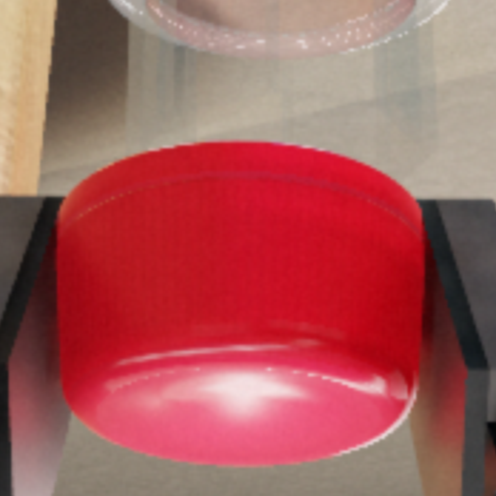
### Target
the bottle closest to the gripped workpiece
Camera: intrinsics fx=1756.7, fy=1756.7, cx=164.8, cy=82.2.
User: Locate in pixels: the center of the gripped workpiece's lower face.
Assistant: (239, 223)

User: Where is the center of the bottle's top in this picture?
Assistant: (280, 153)

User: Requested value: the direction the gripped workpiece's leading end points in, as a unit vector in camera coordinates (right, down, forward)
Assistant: [0.03, -0.86, 0.50]

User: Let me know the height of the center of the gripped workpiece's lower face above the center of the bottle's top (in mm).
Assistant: 4 mm

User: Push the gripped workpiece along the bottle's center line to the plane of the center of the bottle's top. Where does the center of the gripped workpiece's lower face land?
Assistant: (240, 183)

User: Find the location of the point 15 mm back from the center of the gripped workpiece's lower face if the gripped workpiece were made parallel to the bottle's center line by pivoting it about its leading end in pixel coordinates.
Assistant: (239, 391)

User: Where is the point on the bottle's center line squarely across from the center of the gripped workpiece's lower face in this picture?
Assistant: (281, 194)

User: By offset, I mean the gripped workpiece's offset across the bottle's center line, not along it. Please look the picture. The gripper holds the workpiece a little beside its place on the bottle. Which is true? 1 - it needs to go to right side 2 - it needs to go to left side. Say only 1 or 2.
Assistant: 1

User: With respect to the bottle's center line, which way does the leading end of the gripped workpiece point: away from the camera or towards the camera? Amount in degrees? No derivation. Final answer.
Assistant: Away, 5 degrees

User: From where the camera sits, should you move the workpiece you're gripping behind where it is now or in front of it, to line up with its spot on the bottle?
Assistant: In front

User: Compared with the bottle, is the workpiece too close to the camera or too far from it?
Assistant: Too far
